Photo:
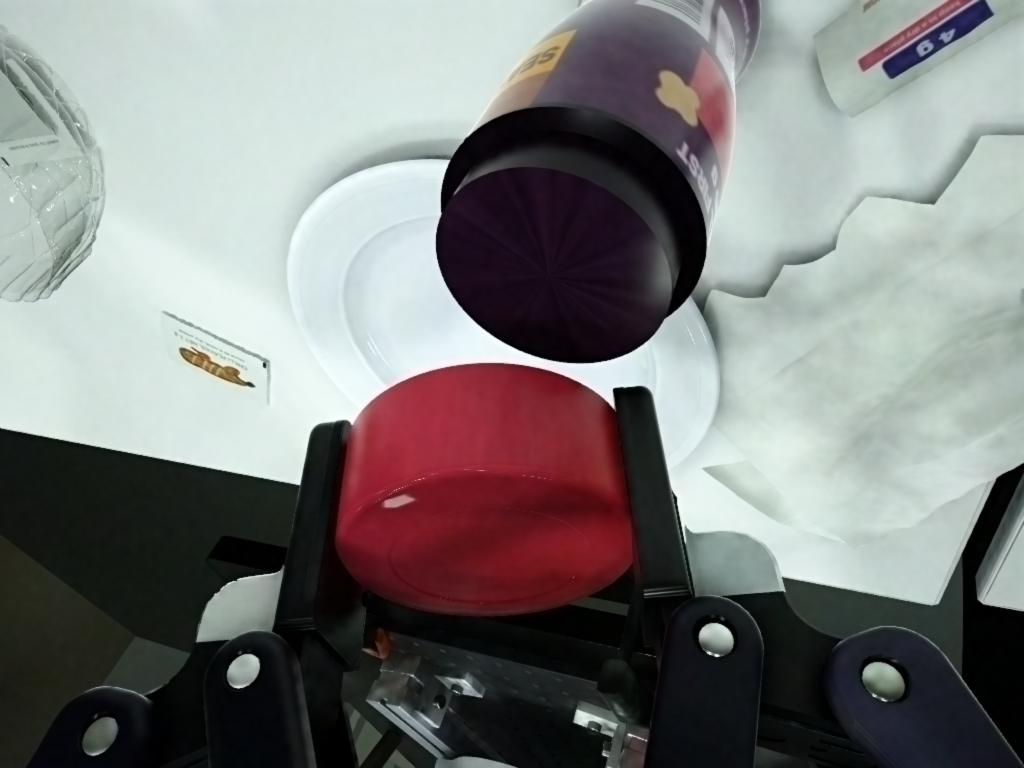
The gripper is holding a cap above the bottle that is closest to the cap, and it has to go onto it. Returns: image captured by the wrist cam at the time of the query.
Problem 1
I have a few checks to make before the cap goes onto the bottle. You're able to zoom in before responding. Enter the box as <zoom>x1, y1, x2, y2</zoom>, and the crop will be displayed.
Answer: <zoom>260, 130, 880, 750</zoom>
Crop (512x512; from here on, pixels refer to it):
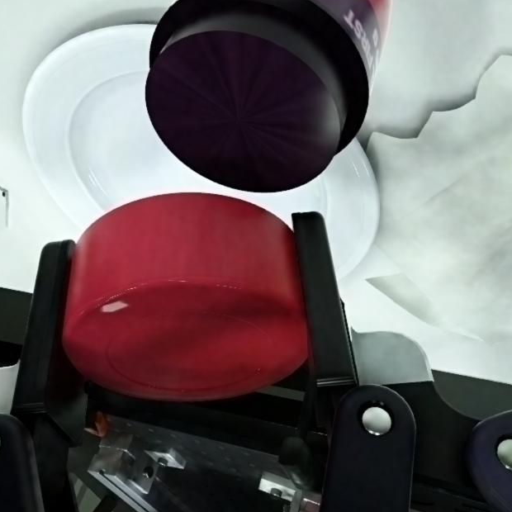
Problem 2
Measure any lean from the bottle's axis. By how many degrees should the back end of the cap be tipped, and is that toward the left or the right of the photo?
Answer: 20°, toward the left.
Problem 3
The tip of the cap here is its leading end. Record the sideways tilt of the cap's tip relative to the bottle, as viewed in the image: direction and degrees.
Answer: Left, 20°
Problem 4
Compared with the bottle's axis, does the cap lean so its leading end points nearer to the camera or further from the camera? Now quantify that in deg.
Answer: Further, 7°
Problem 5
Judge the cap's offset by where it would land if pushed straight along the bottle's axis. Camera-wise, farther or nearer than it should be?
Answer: Farther
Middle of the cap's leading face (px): (188, 268)
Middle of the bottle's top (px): (238, 121)
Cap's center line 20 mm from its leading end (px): (189, 352)
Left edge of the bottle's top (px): (145, 79)
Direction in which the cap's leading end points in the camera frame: [-0.03, -0.75, 0.66]
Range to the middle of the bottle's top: 12.3 cm
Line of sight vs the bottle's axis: 43°
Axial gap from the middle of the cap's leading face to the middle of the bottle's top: 22.5 mm
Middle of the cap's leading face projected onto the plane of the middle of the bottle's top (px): (220, 195)
